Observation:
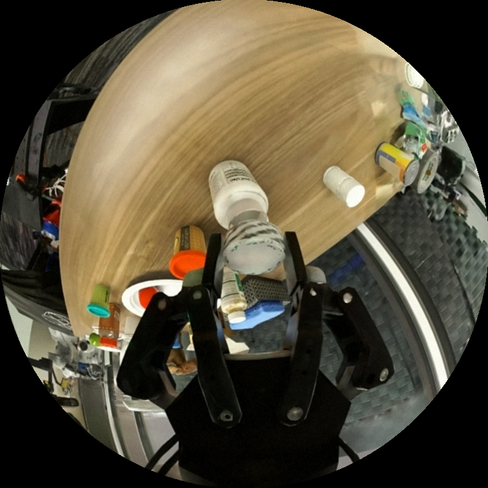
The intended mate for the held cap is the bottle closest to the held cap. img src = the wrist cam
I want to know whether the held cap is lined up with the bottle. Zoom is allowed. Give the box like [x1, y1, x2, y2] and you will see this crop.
[200, 170, 300, 270]
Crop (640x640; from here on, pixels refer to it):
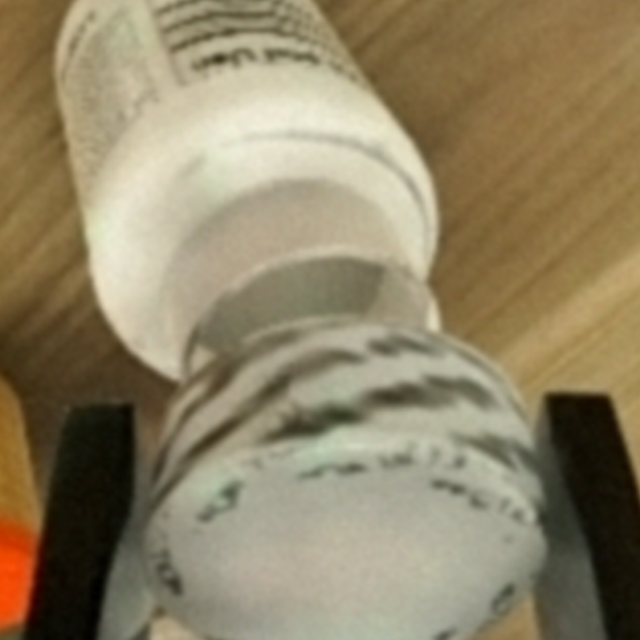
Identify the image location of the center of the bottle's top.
[312, 357]
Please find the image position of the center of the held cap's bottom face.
[344, 443]
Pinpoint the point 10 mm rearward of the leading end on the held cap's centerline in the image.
[347, 517]
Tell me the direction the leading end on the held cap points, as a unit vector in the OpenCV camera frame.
[0.01, -0.76, 0.65]
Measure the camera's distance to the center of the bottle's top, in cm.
12.5 cm
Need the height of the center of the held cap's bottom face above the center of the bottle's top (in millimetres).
14.3 mm
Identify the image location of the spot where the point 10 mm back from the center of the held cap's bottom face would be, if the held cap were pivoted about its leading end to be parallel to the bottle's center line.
[373, 513]
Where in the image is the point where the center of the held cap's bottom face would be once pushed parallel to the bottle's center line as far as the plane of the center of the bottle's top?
[309, 355]
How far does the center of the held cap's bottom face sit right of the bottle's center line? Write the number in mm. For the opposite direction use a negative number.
-0.3
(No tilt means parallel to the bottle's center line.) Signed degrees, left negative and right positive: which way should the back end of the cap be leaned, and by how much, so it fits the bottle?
+14°
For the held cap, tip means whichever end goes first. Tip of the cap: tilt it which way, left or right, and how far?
14° to the left
